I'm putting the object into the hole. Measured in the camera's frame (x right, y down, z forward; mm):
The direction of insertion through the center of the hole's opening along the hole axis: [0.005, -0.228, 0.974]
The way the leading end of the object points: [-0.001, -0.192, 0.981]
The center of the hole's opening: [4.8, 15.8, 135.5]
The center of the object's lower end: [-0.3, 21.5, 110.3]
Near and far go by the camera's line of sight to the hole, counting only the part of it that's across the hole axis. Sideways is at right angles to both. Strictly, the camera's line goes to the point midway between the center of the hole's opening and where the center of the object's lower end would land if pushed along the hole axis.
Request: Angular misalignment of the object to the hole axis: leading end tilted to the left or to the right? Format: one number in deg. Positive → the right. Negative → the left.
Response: 0

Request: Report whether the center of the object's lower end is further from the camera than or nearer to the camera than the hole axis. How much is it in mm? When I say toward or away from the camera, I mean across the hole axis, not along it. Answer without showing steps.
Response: Nearer, 0.3 mm

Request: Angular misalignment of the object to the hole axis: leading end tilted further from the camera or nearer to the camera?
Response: Further

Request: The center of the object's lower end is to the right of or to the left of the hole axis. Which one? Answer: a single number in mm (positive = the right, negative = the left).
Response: -5.0
